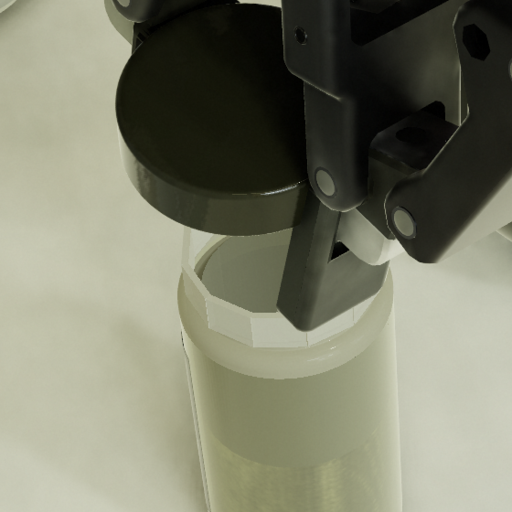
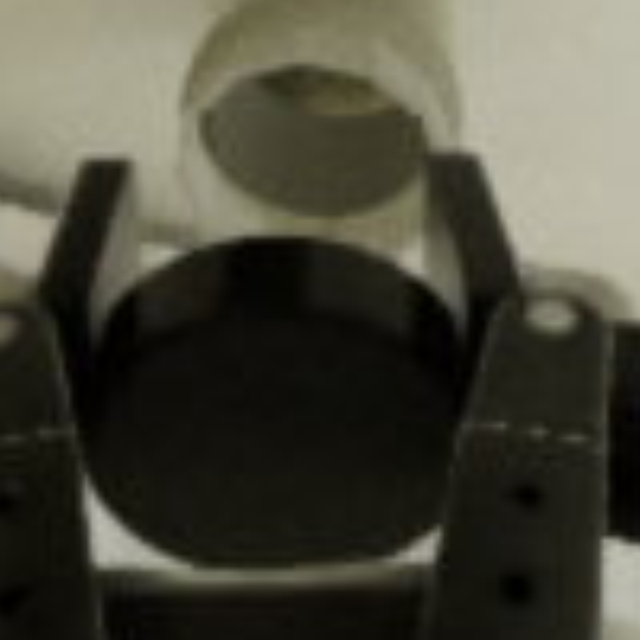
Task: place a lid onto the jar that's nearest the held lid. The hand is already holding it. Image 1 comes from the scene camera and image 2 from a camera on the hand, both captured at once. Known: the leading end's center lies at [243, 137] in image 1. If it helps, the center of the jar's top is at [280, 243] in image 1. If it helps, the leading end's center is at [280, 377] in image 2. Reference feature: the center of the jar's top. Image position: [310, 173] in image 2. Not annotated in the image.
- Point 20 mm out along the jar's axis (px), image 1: [273, 169]
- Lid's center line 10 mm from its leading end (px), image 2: [280, 446]
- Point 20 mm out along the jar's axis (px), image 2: [293, 269]
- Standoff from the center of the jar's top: 32.4 mm
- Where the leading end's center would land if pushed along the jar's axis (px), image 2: [310, 207]
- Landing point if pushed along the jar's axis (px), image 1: [256, 258]

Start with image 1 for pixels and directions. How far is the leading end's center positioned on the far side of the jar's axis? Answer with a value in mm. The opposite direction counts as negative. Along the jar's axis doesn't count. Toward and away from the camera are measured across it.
-3.2

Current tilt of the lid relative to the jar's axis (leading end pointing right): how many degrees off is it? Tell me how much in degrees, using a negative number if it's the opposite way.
-2

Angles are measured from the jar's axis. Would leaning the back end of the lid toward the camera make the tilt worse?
Yes

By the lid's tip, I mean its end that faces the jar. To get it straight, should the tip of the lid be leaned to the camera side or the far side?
Lean it 7° to the camera side.

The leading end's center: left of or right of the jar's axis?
Left
